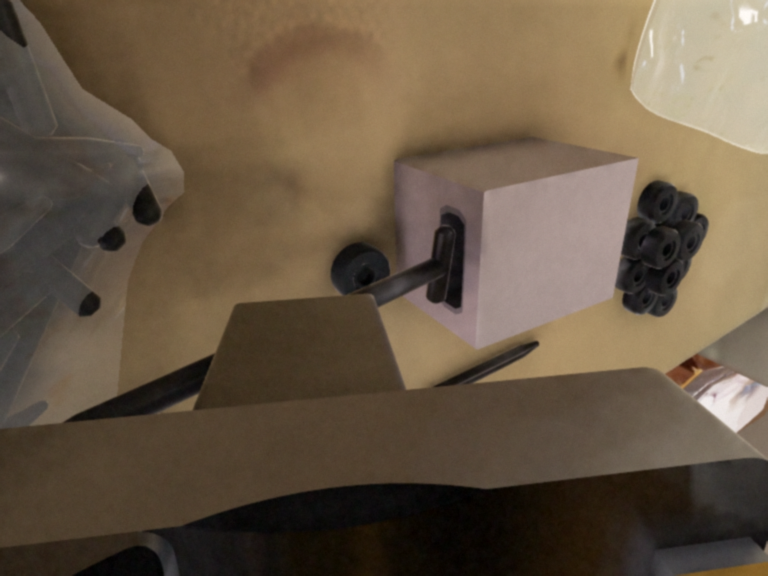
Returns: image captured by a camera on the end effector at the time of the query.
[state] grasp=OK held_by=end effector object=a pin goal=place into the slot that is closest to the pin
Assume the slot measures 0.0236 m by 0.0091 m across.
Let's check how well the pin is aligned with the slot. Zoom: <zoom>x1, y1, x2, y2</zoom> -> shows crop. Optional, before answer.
<zoom>300, 150, 500, 350</zoom>
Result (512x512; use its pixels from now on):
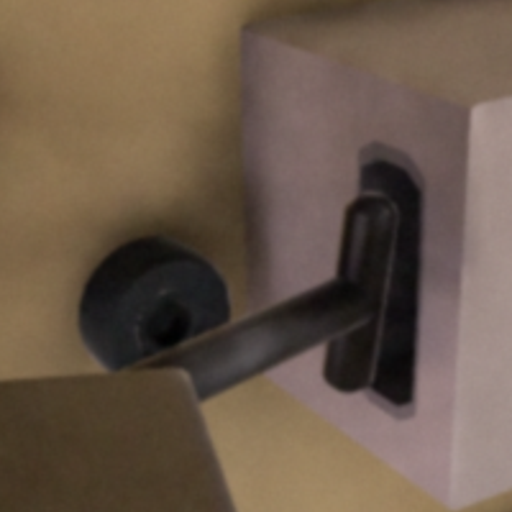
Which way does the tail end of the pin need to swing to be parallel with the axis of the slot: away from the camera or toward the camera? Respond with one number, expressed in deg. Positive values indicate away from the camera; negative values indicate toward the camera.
14.5
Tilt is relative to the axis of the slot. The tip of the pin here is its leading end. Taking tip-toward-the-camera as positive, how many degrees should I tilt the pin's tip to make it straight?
14.5 degrees
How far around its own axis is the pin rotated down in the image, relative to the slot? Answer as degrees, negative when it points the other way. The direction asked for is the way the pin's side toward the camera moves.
6.6
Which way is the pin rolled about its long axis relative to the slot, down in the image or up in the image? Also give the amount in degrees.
Down, 6.6 degrees
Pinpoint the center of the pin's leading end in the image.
(375, 288)
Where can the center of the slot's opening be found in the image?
(387, 285)
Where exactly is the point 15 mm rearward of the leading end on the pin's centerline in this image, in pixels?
(265, 338)
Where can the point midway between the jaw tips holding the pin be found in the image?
(21, 489)
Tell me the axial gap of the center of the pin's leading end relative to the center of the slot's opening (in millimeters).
1.1 mm
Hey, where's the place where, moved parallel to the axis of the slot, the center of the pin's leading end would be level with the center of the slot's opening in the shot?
(384, 285)
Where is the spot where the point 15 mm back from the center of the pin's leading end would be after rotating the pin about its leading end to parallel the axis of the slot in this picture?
(235, 327)
